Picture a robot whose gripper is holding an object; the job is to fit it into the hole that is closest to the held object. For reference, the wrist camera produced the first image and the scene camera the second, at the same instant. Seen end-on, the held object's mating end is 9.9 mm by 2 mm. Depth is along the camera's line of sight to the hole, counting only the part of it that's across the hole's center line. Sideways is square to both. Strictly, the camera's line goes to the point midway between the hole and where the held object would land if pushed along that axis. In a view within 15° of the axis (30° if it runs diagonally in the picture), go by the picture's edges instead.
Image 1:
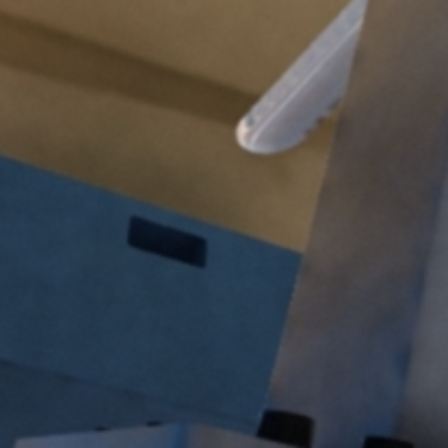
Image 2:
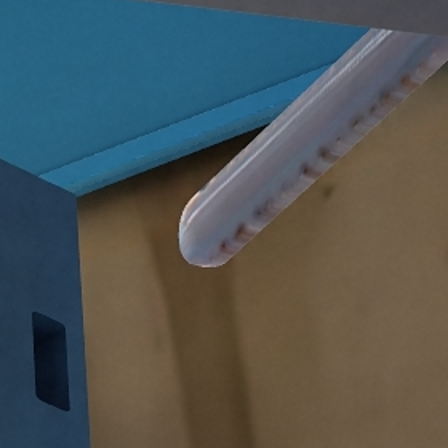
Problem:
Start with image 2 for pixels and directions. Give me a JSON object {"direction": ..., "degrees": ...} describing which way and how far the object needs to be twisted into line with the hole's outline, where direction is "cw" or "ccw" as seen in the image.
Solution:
{"direction": "cw", "degrees": 8.3}
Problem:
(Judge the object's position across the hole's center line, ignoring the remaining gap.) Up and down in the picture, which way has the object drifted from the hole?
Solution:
Up
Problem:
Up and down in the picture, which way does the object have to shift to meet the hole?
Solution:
Down
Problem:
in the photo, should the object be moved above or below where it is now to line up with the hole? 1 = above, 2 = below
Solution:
2
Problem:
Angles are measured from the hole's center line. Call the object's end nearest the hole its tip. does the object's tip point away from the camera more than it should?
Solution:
yes
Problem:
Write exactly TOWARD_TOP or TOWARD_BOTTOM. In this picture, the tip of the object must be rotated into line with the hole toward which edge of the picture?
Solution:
TOWARD_TOP
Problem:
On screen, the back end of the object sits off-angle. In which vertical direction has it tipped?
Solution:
Up
